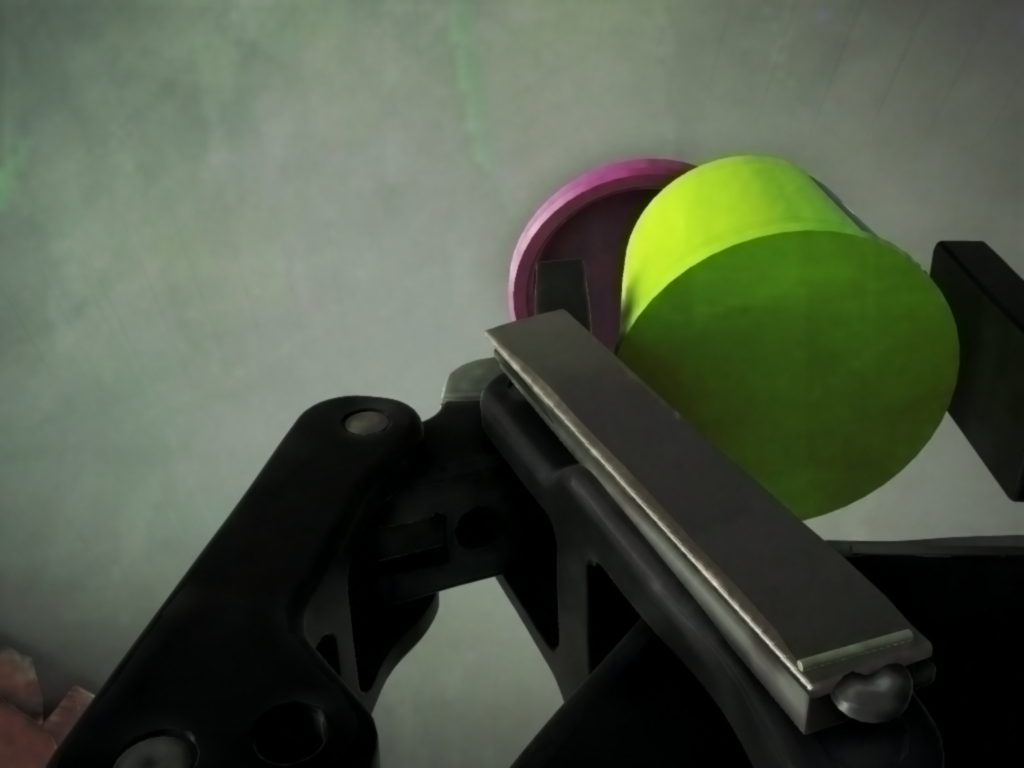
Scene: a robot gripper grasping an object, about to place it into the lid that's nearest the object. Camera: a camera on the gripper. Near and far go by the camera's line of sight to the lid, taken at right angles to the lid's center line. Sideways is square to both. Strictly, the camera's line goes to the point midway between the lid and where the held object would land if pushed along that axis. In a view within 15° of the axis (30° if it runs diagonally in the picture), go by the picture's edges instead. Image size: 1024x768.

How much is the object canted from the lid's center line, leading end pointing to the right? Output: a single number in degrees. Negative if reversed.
-1
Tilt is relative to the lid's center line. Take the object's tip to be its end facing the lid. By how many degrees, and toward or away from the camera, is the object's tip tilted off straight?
2 degrees, away from the camera.
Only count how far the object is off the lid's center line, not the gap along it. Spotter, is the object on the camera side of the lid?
Yes
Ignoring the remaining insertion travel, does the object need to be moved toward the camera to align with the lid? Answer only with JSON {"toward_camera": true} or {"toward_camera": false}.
{"toward_camera": false}
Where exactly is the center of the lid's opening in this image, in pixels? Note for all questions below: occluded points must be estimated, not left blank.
(639, 290)
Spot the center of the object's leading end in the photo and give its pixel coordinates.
(732, 255)
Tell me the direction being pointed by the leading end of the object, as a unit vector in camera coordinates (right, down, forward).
[0.00, -0.47, 0.88]
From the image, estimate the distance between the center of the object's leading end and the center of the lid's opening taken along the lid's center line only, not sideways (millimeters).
17 mm
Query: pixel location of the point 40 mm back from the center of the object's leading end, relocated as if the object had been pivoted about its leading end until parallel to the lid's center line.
(782, 368)
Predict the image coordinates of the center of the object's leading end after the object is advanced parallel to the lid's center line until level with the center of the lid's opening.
(717, 219)
